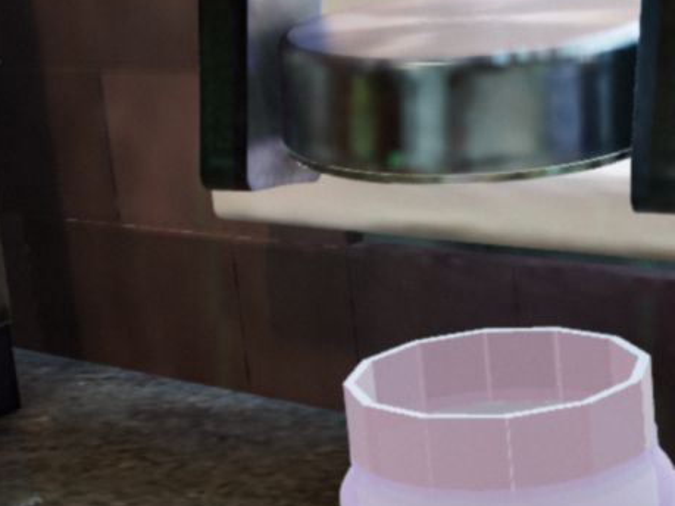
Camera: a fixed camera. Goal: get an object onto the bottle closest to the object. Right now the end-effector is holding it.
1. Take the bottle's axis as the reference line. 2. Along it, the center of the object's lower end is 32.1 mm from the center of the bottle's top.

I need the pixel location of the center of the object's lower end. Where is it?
[471, 137]

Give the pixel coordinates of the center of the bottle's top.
[494, 369]

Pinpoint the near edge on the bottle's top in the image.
[499, 417]

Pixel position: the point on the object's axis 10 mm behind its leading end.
[468, 54]

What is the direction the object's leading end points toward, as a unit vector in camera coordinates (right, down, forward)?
[0.10, 0.94, 0.32]

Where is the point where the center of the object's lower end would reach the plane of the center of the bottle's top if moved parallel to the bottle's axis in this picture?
[494, 392]

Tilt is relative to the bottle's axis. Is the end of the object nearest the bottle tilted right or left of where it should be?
left

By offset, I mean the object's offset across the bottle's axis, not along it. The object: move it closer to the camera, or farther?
Farther

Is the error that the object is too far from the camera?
No

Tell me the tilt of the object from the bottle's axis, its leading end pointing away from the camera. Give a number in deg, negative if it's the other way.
3.6

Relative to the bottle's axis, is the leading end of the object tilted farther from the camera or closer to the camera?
farther

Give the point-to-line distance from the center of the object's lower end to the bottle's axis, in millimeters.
10 mm
